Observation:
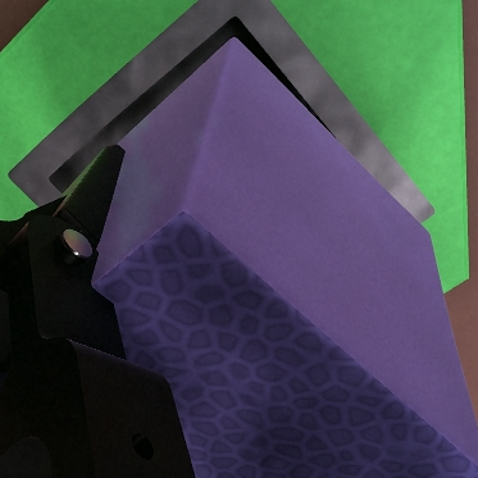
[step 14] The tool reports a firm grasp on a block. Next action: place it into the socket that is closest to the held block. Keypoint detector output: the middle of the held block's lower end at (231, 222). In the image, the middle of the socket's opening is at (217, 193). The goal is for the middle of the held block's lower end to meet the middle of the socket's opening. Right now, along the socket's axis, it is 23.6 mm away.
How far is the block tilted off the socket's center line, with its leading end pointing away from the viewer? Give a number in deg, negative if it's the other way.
-11
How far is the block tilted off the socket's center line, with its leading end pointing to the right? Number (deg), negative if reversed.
3
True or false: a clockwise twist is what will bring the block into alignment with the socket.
True
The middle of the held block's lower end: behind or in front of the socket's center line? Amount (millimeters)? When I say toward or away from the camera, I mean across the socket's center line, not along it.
in front, 3 mm
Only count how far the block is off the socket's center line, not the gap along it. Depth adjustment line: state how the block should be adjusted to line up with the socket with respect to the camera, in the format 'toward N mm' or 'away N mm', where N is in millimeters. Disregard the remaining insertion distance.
away 3 mm
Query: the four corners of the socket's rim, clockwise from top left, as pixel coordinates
(46, 178), (231, 8), (393, 209), (207, 338)
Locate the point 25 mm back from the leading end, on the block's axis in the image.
(219, 295)
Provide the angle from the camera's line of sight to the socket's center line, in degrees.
21 degrees
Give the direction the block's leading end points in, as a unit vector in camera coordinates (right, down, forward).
[0.15, -0.59, 0.79]
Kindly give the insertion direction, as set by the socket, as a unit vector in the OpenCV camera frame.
[0.08, -0.43, 0.90]
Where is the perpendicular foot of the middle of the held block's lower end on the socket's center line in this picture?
(213, 231)
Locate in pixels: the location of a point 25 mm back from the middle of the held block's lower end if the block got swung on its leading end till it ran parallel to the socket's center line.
(228, 275)
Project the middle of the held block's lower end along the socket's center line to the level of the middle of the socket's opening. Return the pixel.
(233, 185)
